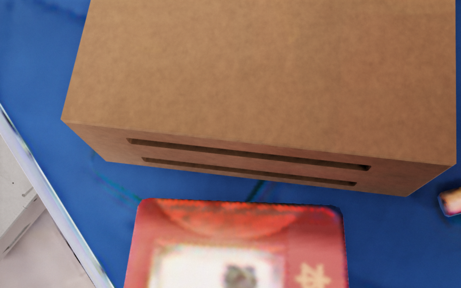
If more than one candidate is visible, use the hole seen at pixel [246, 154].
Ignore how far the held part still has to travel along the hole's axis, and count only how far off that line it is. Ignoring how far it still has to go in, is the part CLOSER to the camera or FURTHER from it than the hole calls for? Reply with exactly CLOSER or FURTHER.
FURTHER
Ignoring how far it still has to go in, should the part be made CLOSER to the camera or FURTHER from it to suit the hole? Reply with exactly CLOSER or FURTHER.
CLOSER
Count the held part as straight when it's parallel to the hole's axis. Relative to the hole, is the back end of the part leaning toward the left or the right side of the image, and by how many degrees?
Toward the right side, 4 degrees
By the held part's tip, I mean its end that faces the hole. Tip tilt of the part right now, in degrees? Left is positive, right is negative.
+4°
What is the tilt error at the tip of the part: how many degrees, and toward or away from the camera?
16° away from the camera
